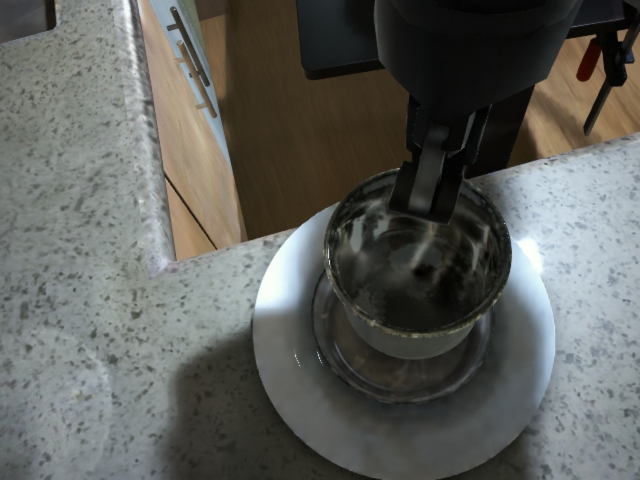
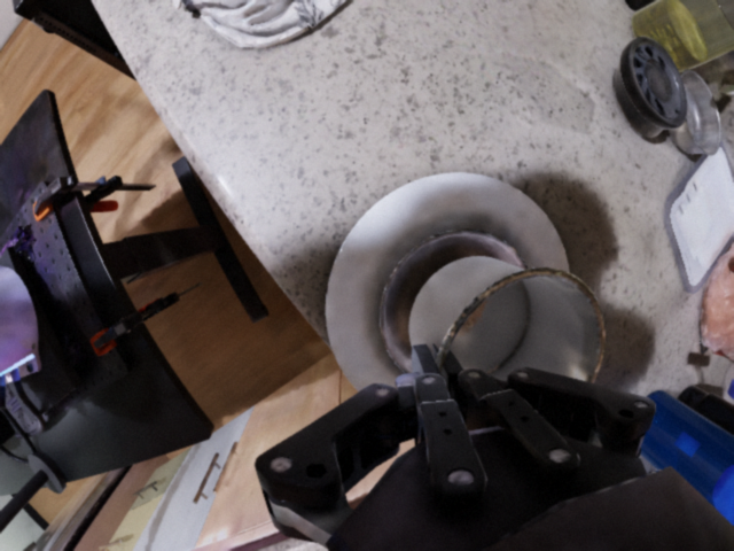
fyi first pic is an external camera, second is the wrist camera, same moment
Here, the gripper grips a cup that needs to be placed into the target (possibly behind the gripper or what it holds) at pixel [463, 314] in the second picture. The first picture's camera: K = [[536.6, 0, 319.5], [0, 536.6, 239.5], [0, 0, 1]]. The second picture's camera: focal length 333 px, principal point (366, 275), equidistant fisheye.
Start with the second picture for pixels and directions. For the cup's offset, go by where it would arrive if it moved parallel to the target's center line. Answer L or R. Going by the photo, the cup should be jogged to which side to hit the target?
R

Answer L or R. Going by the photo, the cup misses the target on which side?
L

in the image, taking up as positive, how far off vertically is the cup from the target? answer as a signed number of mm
+4.4 mm
